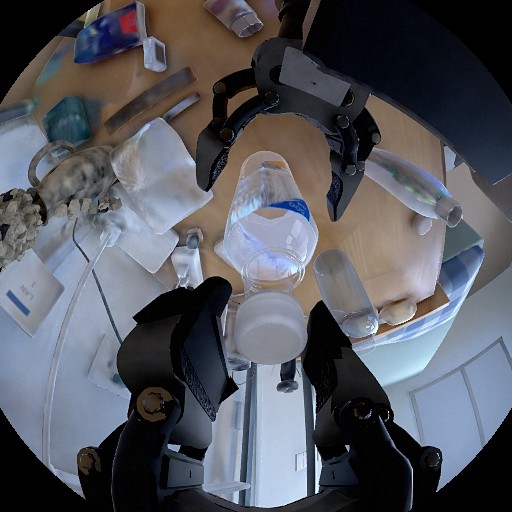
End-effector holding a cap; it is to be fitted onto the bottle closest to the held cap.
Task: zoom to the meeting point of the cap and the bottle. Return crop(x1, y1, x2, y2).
crop(200, 260, 350, 410)
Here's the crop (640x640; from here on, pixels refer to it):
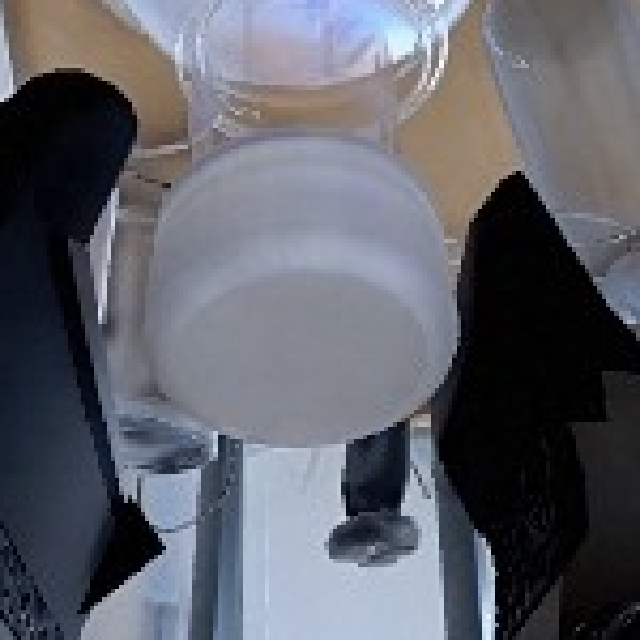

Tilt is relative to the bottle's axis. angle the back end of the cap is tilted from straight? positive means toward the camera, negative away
+14.7°

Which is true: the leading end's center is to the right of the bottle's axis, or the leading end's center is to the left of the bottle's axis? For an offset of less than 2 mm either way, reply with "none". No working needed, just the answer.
none
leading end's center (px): [298, 241]
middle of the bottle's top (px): [295, 154]
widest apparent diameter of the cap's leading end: 284 px
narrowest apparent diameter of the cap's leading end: 213 px
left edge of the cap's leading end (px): [156, 244]
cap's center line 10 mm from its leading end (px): [299, 307]
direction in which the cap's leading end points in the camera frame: [0.04, -0.40, 0.91]

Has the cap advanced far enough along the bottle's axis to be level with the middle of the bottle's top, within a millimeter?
no
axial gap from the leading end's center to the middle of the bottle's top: 9.9 mm
